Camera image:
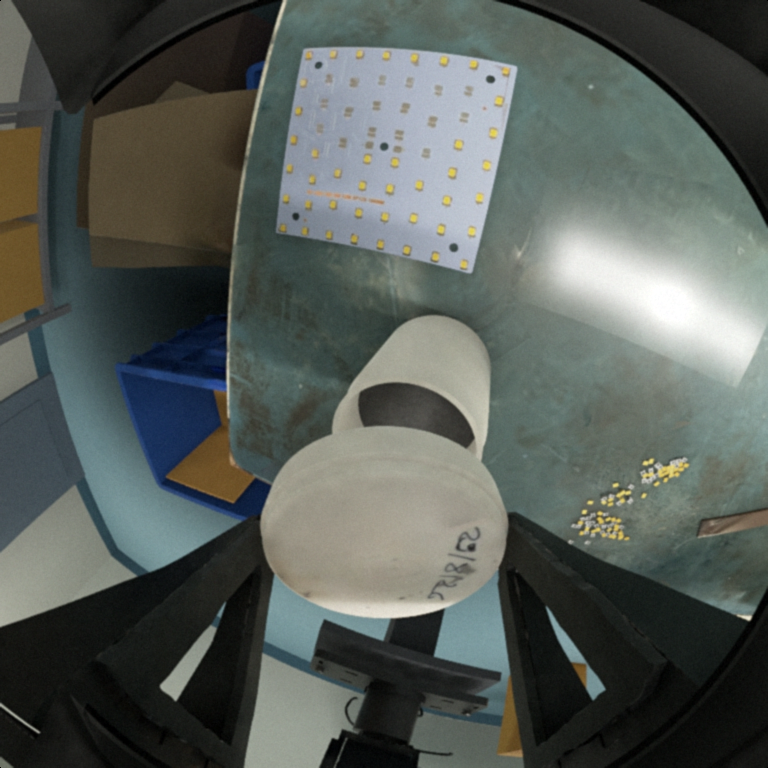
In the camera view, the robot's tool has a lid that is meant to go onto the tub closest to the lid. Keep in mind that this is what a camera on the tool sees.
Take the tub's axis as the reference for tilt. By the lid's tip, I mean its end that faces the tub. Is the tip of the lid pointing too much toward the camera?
No

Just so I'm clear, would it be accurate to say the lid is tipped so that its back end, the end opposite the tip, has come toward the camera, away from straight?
Yes

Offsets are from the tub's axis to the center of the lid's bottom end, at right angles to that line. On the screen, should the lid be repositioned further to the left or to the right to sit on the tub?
It should be repositioned further to the left.

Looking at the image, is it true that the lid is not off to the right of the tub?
No

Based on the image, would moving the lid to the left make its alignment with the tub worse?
No

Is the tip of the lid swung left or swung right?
It's swung left.

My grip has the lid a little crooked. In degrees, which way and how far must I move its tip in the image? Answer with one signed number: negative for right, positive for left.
-15°

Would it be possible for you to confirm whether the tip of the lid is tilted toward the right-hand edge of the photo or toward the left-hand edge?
It is tilted toward the left-hand edge.

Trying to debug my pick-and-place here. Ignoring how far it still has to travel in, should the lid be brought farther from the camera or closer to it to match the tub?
Farther

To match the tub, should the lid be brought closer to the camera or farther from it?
Farther
